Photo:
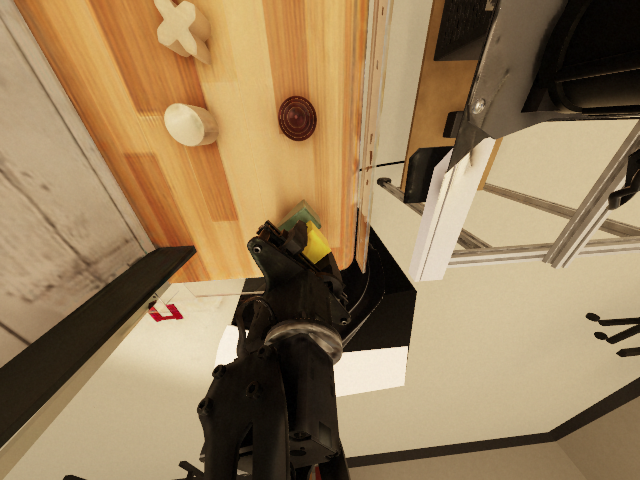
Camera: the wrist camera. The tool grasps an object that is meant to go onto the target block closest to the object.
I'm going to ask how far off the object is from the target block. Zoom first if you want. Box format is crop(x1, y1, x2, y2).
crop(230, 120, 380, 270)
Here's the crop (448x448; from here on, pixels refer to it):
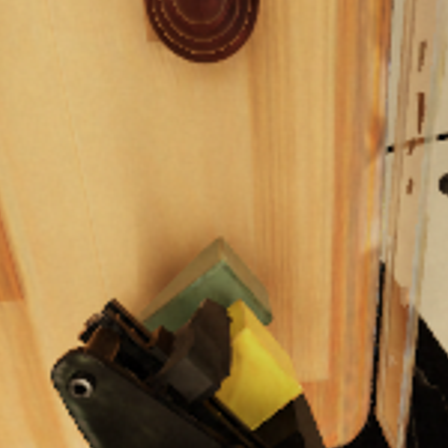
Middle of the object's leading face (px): (233, 352)
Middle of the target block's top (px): (182, 342)
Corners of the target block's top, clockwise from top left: (90, 363), (222, 260), (275, 320), (148, 413)
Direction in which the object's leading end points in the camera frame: [-0.15, -0.39, 0.91]
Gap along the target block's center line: 4 mm
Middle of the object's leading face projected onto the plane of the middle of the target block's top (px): (233, 347)

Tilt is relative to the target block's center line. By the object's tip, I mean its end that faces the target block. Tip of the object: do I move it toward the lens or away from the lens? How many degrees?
Toward the lens, 7°

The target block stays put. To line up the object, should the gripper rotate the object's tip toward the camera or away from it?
Rotate the tip 7° toward the camera.

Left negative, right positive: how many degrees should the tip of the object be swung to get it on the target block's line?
4°

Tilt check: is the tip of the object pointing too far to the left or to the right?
left

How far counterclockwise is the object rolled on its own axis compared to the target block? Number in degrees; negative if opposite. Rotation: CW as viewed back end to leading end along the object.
-1

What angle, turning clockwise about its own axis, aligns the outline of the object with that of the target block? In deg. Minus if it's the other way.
-1
